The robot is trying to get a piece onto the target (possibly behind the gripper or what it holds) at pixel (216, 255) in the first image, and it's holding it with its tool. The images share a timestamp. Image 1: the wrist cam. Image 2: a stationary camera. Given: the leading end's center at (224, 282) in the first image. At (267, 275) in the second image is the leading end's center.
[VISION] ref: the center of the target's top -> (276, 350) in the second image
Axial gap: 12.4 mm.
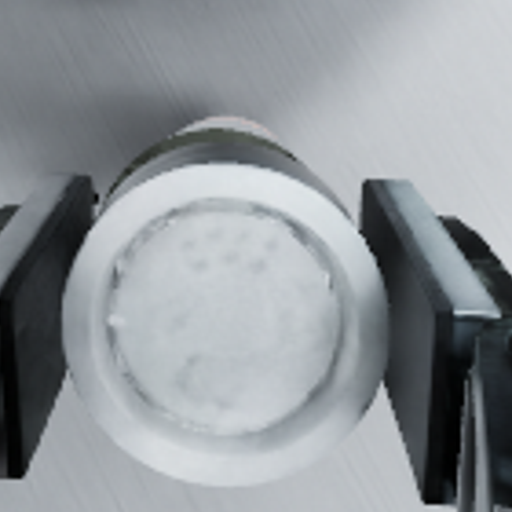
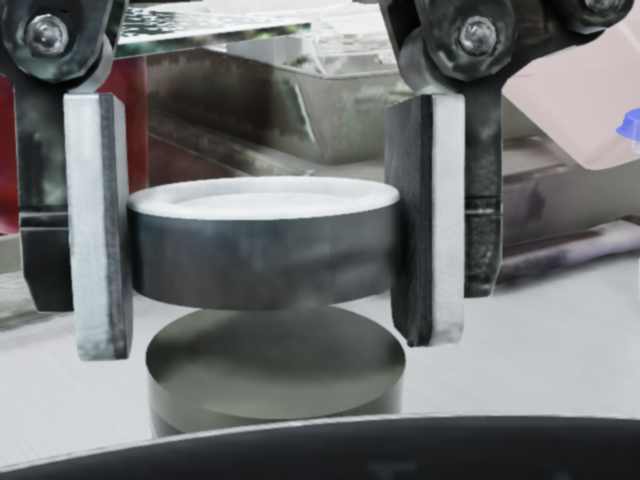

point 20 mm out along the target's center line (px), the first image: (209, 291)

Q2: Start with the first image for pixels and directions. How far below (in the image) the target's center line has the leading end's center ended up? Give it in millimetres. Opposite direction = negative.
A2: 0.9

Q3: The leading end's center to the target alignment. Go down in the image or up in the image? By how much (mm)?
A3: up, 0.9 mm
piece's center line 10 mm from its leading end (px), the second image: (265, 211)
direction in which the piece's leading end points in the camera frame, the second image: [0.02, 0.98, 0.19]

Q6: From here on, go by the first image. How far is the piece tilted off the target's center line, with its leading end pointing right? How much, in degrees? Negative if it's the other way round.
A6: -2

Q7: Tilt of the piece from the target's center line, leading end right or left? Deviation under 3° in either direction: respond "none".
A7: none
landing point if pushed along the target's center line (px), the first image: (226, 261)

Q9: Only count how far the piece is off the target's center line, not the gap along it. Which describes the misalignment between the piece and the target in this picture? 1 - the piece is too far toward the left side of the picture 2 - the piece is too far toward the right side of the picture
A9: 2

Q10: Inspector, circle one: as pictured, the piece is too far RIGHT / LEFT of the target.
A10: Right

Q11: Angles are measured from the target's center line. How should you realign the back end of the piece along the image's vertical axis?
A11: Tilt it up
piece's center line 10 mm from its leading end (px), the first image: (223, 317)
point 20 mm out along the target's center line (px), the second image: (279, 230)

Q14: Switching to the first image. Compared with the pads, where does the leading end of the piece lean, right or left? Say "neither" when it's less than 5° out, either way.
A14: neither
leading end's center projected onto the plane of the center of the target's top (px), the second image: (265, 348)
